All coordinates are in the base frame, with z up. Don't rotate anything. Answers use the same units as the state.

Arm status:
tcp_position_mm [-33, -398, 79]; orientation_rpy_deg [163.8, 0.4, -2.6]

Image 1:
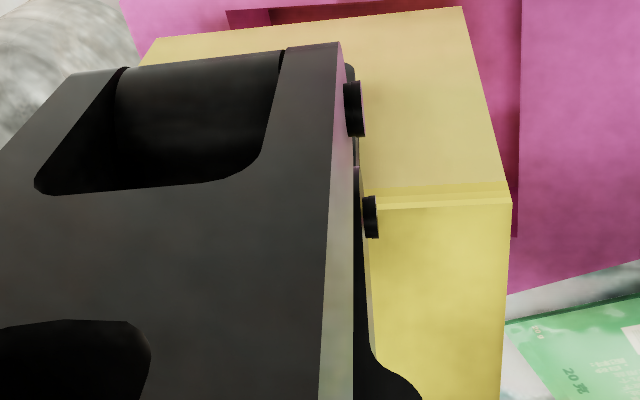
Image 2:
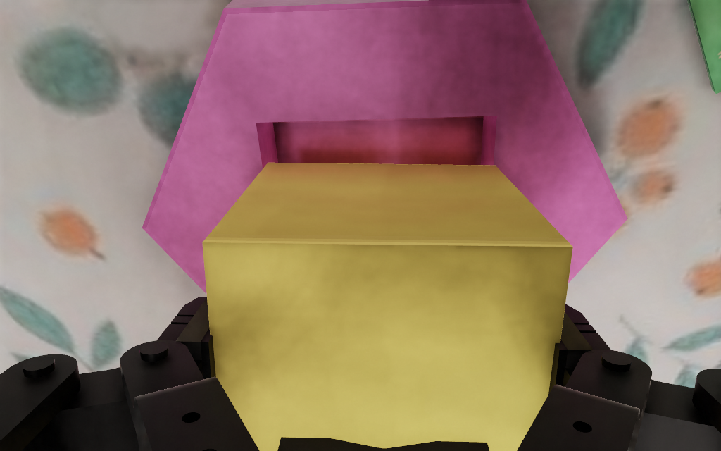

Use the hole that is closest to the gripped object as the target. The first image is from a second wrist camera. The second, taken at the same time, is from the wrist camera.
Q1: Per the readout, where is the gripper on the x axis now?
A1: -33
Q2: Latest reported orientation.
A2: [163.8, 0.4, -2.6]
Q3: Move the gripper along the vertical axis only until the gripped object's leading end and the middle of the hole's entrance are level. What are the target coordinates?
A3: [-33, -398, 70]
